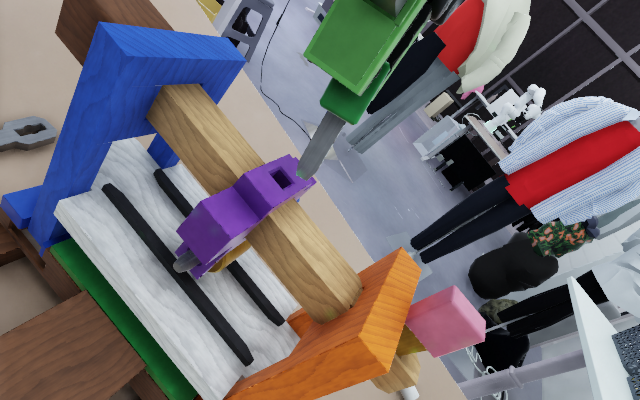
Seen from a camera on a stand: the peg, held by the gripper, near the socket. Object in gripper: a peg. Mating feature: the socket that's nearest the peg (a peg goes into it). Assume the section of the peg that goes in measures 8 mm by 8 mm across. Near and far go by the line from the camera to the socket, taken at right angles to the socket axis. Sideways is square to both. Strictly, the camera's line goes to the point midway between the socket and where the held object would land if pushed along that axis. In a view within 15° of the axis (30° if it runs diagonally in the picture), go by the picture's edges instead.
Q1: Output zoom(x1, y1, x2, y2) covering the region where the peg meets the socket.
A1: zoom(220, 80, 390, 250)
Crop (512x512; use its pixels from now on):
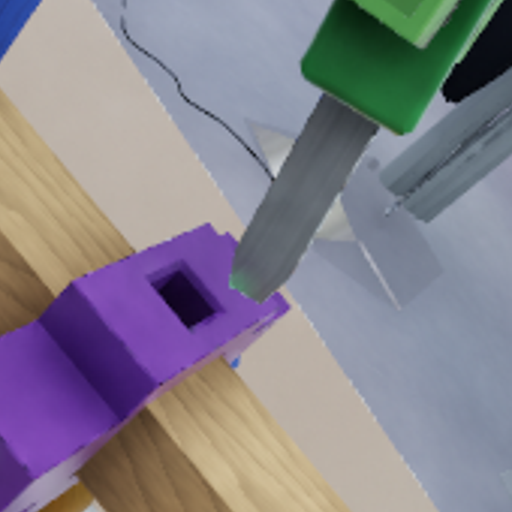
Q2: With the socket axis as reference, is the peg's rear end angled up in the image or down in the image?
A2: up
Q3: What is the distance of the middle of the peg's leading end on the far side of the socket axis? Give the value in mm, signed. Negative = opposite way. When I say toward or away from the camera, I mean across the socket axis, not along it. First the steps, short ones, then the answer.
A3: Lower end at [247, 291], socket at [186, 295]
Gap along the axis ≈ 11.7 mm
Pushed straight in, it lands at [197, 340]
Its miss has a component of 24.8 px toward the camera
Scale that way ≈ 4.04 px/mm
Offset = 24.8 / 4.04 = 6.1 mm
Answer: -6.1
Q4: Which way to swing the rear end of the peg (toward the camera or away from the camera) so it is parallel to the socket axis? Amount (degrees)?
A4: 16 deg toward
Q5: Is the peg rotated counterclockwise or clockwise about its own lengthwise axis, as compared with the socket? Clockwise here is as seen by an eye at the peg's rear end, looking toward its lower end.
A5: counterclockwise
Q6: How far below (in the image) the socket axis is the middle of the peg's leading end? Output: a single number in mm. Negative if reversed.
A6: 5.6
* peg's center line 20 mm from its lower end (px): [322, 161]
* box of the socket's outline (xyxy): [148, 262, 223, 329]
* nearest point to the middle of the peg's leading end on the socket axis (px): [235, 245]
